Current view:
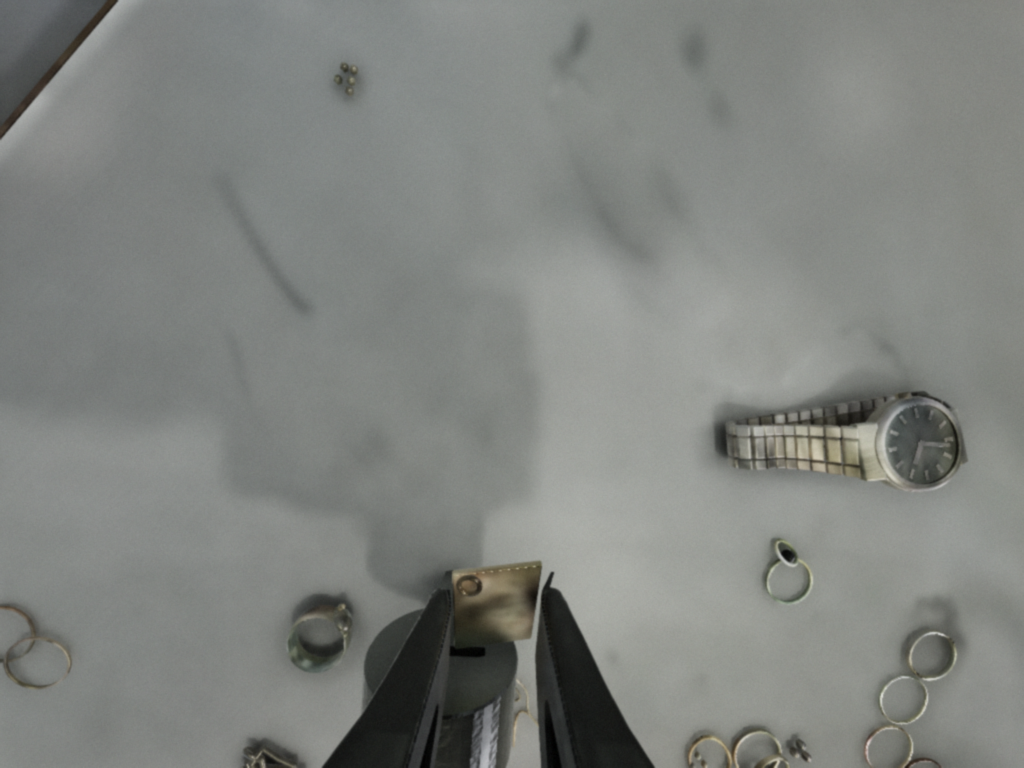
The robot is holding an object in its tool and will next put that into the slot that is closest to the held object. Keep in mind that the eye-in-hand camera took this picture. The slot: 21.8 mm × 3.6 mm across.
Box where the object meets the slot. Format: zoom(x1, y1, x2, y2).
zoom(380, 470, 670, 760)
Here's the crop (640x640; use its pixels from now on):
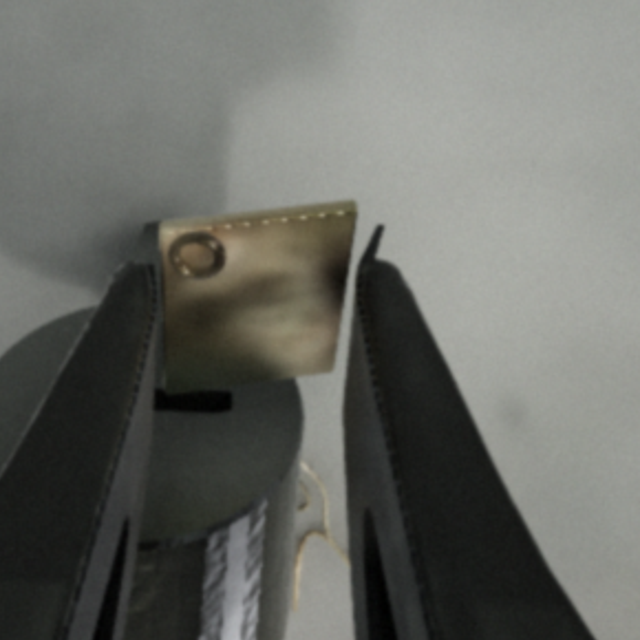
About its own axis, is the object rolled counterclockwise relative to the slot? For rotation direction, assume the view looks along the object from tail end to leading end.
Yes
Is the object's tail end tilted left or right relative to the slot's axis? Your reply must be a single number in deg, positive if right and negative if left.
-5
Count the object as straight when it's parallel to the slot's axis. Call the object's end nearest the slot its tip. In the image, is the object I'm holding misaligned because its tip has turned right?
Yes
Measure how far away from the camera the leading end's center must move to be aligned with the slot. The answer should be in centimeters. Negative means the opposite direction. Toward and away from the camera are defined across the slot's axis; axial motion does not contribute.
0.6
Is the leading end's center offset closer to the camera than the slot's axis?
Yes
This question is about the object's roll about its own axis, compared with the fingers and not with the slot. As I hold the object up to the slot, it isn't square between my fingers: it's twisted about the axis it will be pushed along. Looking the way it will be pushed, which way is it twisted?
Counterclockwise
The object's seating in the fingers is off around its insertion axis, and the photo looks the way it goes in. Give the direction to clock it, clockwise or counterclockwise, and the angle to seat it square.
clockwise, 10°
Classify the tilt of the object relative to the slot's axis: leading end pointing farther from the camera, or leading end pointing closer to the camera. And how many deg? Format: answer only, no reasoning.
28° farther
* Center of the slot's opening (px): (140, 399)
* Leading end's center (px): (250, 379)
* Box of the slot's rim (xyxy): [43, 385, 232, 413]
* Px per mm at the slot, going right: 8.5
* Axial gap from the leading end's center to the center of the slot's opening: 0.7 cm
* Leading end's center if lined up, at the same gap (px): (144, 339)
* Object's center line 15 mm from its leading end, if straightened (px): (260, 249)
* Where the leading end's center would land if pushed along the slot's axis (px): (245, 442)
